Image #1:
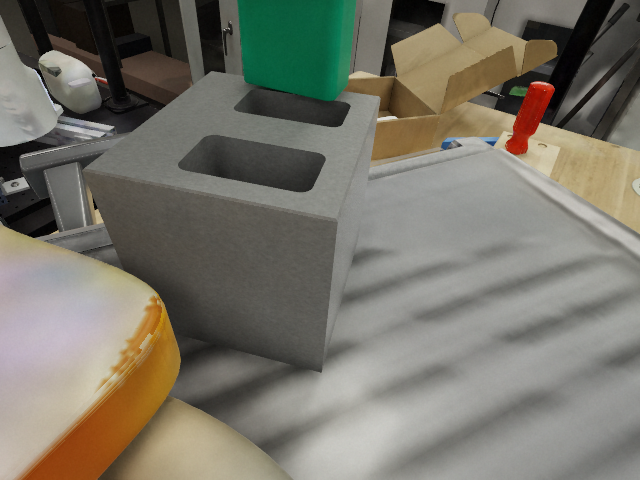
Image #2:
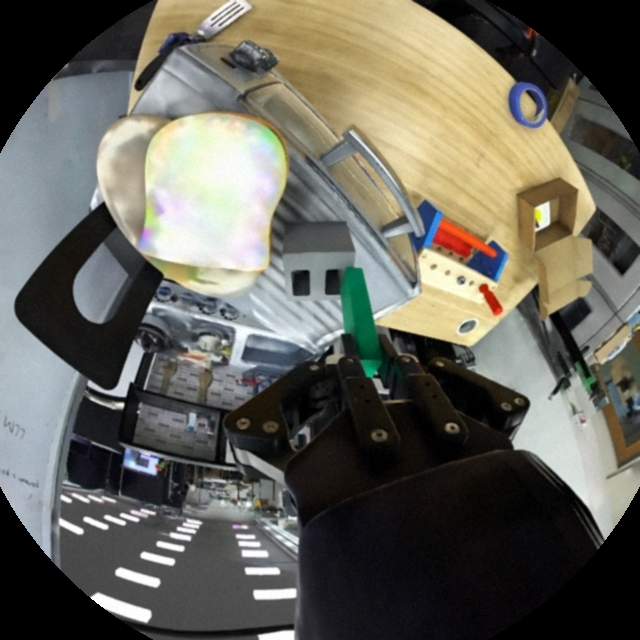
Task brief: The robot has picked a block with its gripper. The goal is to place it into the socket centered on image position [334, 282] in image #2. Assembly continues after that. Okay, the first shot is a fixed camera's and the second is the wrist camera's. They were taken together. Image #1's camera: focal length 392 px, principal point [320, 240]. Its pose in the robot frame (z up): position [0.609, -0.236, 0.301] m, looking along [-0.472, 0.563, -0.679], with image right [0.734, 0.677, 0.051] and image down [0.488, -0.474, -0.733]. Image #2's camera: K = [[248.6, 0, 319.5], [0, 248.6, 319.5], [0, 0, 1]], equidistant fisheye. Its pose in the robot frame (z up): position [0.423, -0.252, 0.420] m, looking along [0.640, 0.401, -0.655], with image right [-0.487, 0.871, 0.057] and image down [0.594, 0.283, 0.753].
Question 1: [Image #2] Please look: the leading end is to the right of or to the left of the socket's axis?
Right

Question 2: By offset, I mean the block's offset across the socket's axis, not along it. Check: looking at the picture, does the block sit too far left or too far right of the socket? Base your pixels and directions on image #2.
Too far right
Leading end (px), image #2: [350, 280]
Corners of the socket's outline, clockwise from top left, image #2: [325, 269], [344, 269], [342, 294], [324, 295]
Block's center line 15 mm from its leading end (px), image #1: [296, 27]
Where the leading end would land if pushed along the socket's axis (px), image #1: [296, 85]
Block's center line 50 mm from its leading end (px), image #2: [358, 324]
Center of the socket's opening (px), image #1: [293, 106]

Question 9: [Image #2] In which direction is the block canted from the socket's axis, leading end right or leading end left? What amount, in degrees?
Right, 2°

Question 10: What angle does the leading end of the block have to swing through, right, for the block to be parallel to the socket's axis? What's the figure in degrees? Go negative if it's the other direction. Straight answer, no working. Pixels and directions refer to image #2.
-2
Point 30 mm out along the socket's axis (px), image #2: [338, 307]
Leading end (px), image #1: [296, 82]

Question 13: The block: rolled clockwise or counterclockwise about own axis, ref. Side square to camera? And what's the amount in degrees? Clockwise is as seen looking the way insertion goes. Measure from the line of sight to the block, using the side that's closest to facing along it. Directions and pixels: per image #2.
Clockwise, 20°

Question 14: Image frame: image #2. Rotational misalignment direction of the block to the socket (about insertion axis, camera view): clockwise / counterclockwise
clockwise
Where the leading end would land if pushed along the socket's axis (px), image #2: [350, 279]
